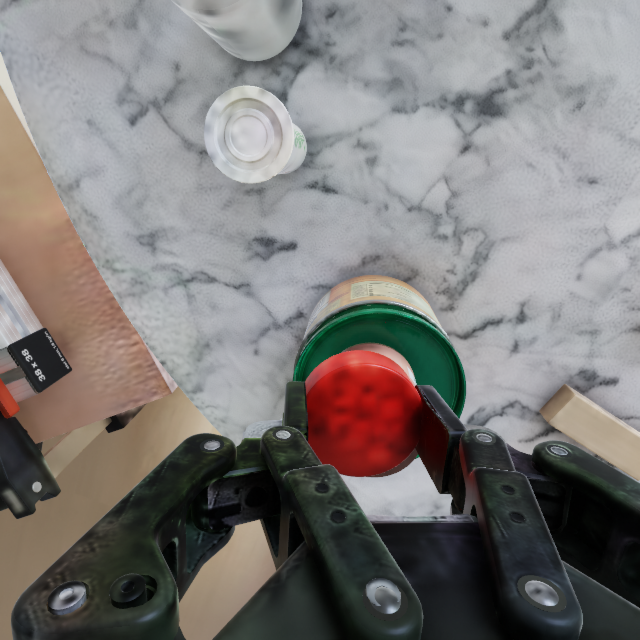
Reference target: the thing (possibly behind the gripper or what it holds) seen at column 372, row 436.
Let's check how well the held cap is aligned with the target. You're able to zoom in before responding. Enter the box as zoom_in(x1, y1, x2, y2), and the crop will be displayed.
zoom_in(160, 240, 470, 550)
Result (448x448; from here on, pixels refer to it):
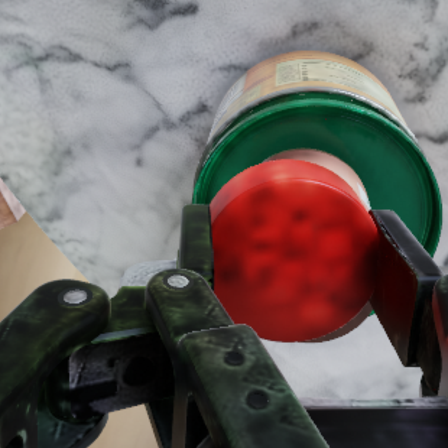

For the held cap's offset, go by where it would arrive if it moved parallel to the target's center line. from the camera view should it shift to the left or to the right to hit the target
to the right

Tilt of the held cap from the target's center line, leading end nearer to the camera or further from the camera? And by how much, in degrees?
3° further

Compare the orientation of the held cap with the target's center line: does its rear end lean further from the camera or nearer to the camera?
nearer

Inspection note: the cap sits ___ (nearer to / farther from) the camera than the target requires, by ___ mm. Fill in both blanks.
Nearer to, 17 mm

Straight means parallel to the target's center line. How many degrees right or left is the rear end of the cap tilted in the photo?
7° right.

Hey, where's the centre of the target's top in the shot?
(307, 283)

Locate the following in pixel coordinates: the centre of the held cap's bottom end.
(285, 238)

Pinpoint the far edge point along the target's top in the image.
(309, 344)

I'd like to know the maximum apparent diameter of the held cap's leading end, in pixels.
169

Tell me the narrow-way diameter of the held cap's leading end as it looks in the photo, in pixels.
153

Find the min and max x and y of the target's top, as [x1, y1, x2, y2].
[236, 218, 379, 344]

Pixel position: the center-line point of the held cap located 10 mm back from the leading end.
(290, 257)

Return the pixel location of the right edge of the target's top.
(381, 282)

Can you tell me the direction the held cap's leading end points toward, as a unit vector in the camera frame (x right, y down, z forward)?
[-0.05, -0.26, 0.96]

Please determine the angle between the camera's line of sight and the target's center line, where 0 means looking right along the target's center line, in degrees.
33

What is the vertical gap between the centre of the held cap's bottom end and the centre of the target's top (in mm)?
6

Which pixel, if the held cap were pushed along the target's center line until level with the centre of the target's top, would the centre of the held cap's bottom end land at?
(285, 228)

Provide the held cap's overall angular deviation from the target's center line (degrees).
8
